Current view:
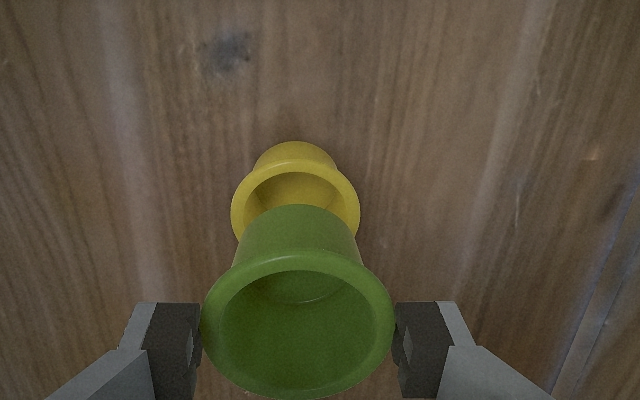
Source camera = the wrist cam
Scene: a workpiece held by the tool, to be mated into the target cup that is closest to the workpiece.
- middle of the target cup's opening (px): [295, 219]
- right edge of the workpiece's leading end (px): [357, 254]
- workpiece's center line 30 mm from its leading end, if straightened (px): [298, 321]
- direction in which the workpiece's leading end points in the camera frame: [-0.05, -0.47, 0.88]
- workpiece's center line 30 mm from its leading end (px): [298, 318]
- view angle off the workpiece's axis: 35 degrees
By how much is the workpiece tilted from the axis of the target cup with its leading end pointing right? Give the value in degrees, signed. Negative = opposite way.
0
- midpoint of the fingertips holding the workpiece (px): [298, 317]
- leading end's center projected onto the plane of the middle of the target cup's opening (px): [296, 192]
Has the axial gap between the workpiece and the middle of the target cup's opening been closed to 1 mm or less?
no
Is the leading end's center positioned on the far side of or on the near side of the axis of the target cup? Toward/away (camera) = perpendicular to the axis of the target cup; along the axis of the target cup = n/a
near side
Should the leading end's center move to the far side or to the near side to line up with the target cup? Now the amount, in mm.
far side, 13.1 mm
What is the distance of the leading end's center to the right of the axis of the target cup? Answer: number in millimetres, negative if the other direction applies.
0.5
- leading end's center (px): [297, 255]
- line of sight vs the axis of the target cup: 32 degrees
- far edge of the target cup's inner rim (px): [296, 262]
